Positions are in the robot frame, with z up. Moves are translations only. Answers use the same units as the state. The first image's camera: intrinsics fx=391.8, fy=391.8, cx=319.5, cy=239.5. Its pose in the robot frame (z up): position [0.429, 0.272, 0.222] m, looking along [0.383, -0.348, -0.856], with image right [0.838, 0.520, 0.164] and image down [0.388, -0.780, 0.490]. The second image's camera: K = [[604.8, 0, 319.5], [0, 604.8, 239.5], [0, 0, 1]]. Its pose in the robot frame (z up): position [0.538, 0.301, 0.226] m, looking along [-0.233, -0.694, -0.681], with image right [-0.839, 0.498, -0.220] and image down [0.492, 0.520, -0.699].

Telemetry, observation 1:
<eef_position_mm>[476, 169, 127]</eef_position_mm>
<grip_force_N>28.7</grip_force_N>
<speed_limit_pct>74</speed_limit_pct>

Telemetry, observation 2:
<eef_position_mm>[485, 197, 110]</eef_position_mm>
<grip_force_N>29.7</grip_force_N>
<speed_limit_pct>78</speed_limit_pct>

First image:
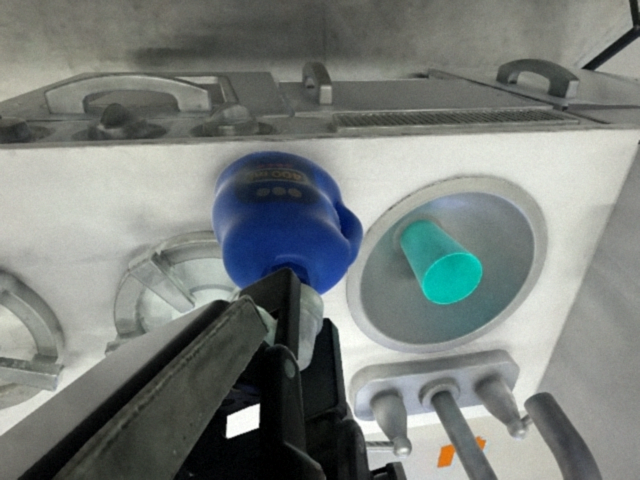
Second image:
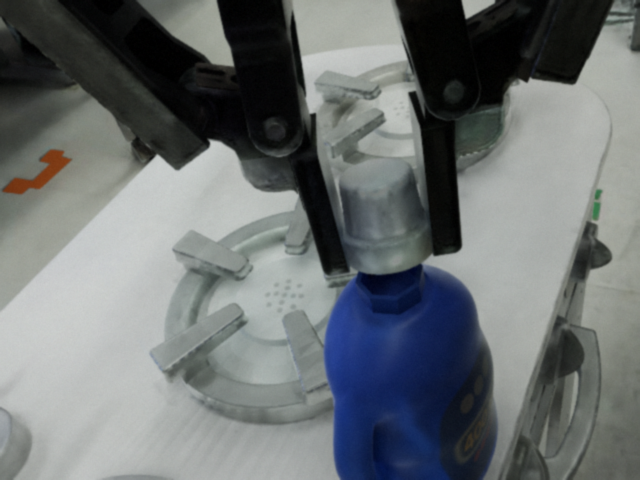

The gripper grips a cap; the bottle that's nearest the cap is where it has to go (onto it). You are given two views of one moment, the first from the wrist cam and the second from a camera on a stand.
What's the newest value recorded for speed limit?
78%

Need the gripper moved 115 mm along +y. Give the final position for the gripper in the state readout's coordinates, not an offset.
[485, 312, 110]
